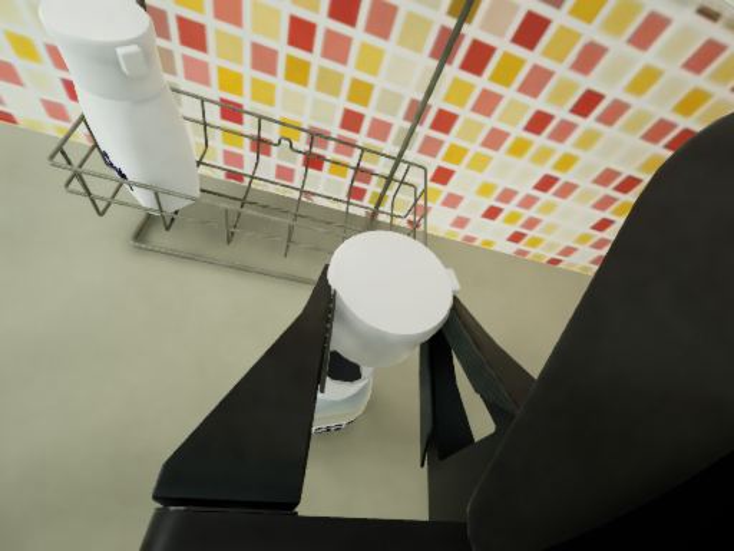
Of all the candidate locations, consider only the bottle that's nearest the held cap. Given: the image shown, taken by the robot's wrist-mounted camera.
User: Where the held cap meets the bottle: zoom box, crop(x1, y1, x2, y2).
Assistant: crop(260, 260, 460, 460)
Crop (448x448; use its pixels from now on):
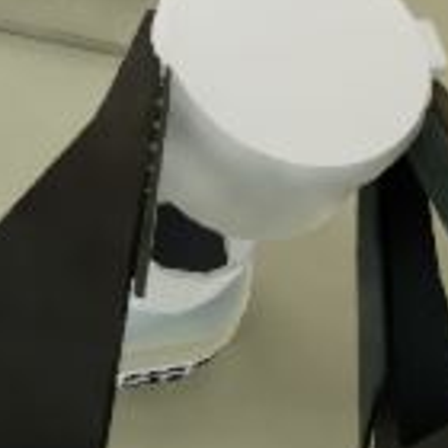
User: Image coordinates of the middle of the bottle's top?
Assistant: [191, 188]
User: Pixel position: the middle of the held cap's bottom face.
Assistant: [249, 130]
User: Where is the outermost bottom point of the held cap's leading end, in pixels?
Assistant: [251, 242]
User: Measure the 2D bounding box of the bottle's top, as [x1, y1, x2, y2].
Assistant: [100, 108, 275, 280]
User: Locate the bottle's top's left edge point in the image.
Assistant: [100, 178]
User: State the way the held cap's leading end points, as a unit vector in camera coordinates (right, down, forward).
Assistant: [-0.25, 0.56, 0.79]
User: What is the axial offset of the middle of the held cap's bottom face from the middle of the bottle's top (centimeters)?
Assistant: 1.94
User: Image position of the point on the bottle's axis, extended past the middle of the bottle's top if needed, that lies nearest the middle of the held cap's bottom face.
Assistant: [217, 149]
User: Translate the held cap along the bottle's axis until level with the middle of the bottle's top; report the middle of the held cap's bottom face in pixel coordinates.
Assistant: [221, 171]
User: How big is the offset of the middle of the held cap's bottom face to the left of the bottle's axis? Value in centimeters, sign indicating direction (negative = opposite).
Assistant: -0.62
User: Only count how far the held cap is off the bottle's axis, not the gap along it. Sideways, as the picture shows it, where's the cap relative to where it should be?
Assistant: Too far right
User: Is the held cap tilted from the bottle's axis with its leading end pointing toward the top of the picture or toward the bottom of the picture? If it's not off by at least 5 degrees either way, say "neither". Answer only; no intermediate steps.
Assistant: neither
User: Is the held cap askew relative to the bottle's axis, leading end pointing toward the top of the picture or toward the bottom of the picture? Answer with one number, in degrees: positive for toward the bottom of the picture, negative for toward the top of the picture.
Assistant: 1
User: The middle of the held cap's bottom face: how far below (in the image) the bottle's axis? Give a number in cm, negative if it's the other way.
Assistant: -0.47
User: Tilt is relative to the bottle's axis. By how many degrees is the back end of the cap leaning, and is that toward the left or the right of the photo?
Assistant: 3°, toward the left.
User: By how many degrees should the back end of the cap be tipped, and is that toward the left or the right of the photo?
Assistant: 3°, toward the right.
